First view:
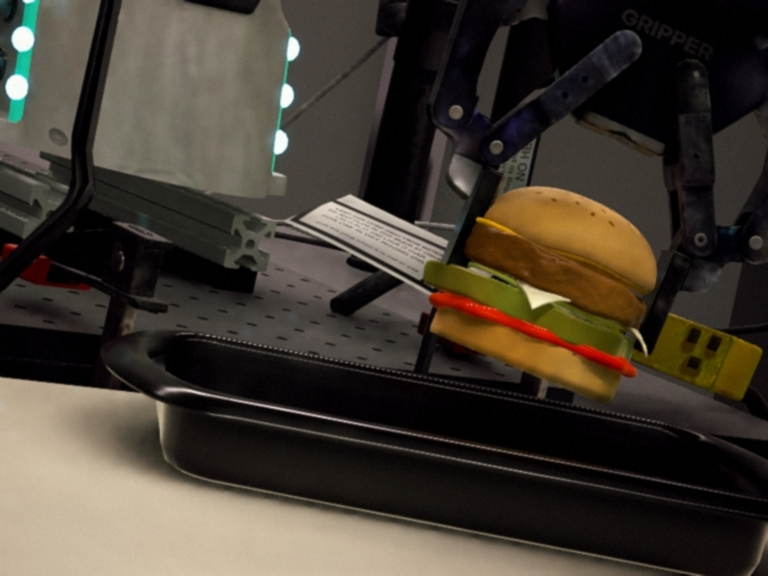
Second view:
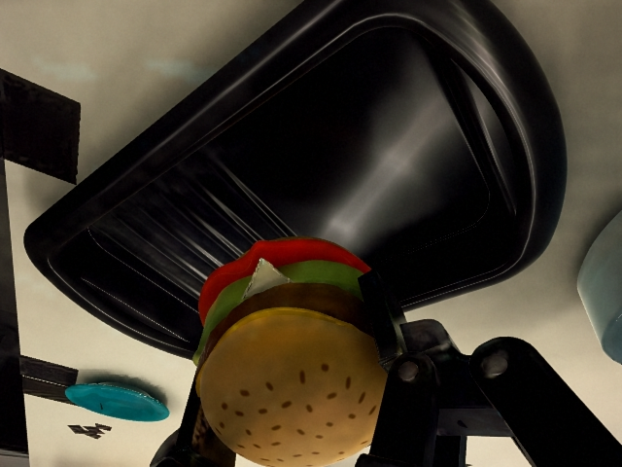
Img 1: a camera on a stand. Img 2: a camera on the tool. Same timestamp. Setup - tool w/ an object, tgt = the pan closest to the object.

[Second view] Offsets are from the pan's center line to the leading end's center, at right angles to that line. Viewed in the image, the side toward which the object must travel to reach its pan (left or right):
Left

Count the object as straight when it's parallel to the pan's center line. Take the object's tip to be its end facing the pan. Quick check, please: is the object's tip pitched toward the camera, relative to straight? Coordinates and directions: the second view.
No

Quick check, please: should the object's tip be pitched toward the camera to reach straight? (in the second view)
Yes

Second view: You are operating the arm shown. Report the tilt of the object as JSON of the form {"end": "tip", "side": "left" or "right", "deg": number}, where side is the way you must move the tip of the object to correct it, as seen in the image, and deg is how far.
{"end": "tip", "side": "right", "deg": 5}

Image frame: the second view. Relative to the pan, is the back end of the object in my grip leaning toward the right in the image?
Yes
